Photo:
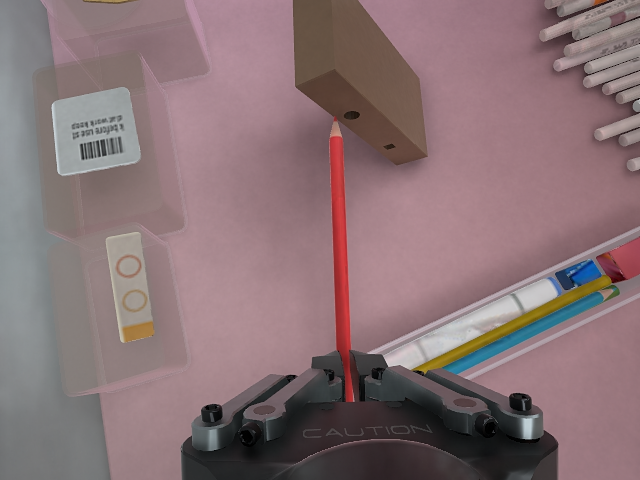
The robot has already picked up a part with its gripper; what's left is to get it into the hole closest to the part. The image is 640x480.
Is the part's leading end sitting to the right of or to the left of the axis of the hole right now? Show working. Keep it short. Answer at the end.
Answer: Leading end at [335, 116], hole at [351, 115]
Gap along the axis ≈ 1.9 mm
Pushed straight in, it lands at [335, 113]
Its miss has a component of 16.6 px to the left
Scale that way ≈ 1.81 px/mm
Offset = 16.6 / 1.81 = 9.2 mm
Answer: Left

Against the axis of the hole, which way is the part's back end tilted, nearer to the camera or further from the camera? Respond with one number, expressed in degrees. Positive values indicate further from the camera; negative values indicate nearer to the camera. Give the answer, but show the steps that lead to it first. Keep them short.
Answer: If it were straight, the part would be seen about 60° from end-on
It's seen about 64° from end-on
Its back end leans 64 - 60 = 4° further from the camera, so its leading end points nearer to the camera
Answer: 4

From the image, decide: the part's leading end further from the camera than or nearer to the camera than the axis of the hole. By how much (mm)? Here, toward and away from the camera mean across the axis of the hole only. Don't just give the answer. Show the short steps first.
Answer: Leading end at [335, 116], hole at [351, 115]
Gap along the axis ≈ 1.9 mm
Pushed straight in, it lands at [335, 113]
Its miss has a component of 3.5 px nearer to the camera
Scale that way ≈ 0.94 px/mm
Offset = 3.5 / 0.94 = 3.7 mm
Answer: Nearer, 3.7 mm
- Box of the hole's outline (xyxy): [343, 111, 359, 119]
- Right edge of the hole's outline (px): [360, 114]
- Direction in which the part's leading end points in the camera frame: [-0.03, -0.98, 0.19]
